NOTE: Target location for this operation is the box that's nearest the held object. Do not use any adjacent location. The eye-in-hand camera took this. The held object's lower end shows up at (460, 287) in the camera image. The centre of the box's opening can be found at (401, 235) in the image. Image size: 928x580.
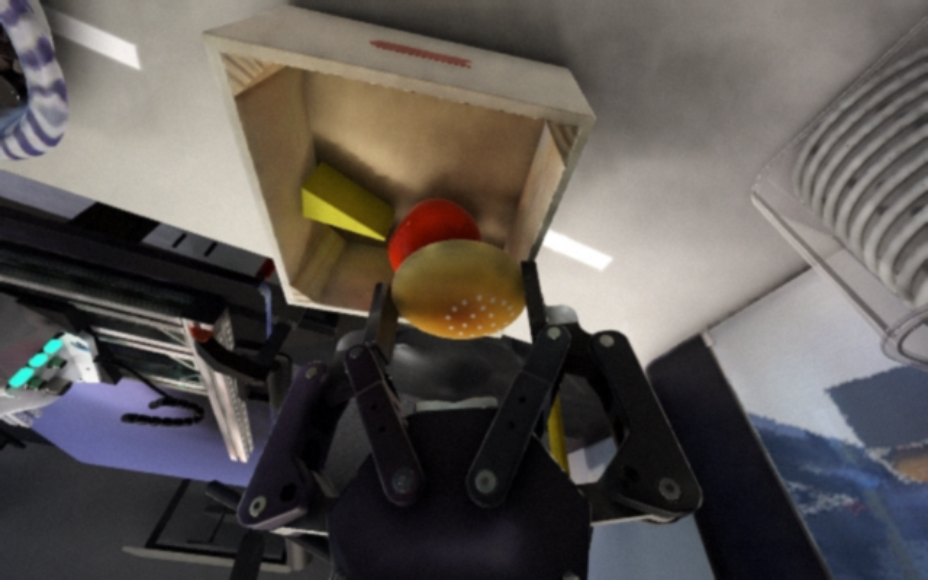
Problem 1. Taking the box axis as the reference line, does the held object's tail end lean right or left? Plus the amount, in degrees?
right, 5°

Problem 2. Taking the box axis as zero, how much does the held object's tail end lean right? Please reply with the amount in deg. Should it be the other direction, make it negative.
5

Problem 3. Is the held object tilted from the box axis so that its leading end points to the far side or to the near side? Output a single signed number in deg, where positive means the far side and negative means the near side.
-2

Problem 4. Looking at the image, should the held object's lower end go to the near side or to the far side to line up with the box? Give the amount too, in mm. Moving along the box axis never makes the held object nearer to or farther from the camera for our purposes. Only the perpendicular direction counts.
near side, 23.0 mm

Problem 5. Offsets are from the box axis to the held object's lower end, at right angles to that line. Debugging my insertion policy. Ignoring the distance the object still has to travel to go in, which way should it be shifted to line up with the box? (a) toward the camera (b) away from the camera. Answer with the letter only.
a
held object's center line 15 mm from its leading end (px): (460, 310)
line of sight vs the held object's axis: 49°
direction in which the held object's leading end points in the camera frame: [-0.01, -0.76, 0.65]
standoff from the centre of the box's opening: 3.4 mm
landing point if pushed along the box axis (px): (460, 283)
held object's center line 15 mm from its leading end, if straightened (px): (457, 309)
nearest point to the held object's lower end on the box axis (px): (399, 240)
